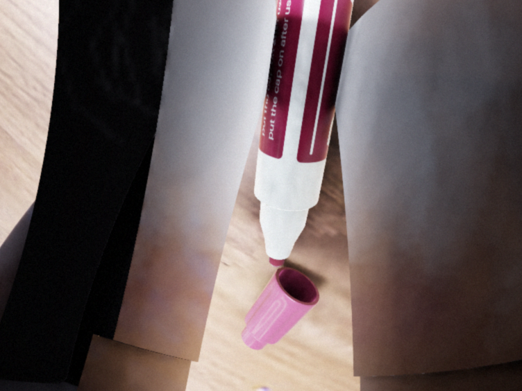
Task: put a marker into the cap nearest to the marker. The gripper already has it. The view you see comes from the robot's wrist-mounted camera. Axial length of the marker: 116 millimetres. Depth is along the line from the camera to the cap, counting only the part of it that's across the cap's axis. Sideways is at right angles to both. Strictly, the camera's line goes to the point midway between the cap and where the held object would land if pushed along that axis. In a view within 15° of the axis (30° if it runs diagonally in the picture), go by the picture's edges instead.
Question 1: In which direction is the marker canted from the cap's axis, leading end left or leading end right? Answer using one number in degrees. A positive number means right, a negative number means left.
21

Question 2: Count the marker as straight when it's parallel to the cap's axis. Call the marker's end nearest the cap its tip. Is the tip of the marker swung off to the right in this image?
Yes.

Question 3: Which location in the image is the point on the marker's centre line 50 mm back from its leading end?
[300, 98]

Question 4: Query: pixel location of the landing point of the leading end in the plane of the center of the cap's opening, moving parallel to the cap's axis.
[271, 270]

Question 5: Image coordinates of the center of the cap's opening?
[298, 285]

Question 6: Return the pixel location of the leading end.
[276, 264]

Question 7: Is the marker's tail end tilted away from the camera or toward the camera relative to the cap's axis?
Toward

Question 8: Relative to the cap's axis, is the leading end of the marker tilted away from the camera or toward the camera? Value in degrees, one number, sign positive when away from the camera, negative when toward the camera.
13

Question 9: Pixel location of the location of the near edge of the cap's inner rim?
[291, 295]

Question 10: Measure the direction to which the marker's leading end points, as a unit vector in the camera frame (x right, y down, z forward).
[-0.13, 0.87, 0.48]

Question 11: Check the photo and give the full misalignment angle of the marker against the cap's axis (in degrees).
24 deg
